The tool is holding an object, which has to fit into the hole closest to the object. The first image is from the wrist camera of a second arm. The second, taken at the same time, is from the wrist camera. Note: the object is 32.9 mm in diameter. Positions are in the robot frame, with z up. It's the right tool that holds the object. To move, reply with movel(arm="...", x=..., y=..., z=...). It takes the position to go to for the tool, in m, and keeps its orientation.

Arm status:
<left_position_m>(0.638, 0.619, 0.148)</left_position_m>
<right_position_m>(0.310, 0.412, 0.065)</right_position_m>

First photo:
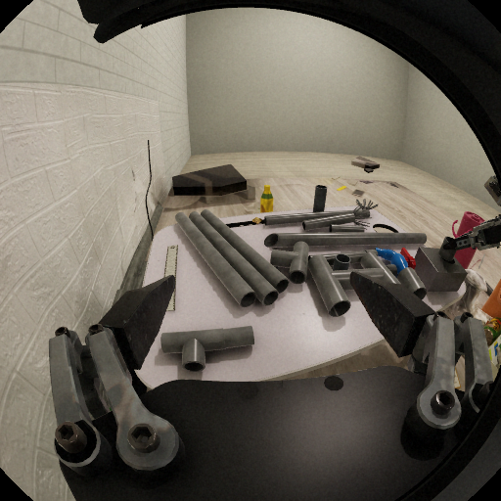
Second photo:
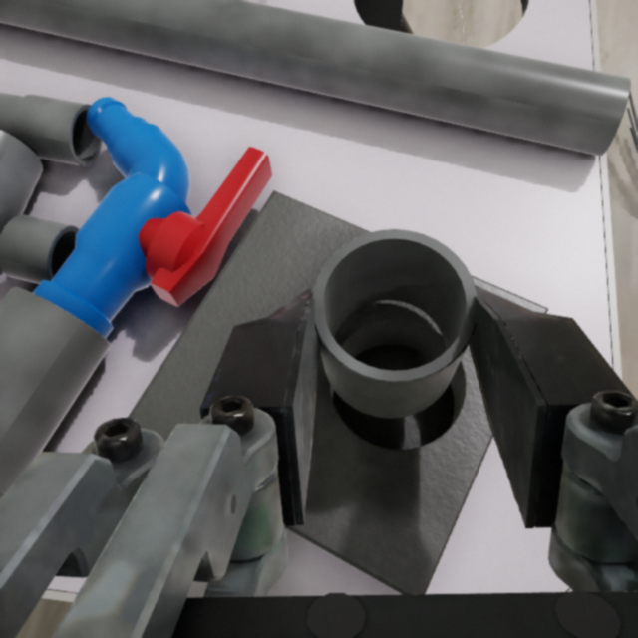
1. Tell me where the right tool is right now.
(0.310, 0.412, 0.065)
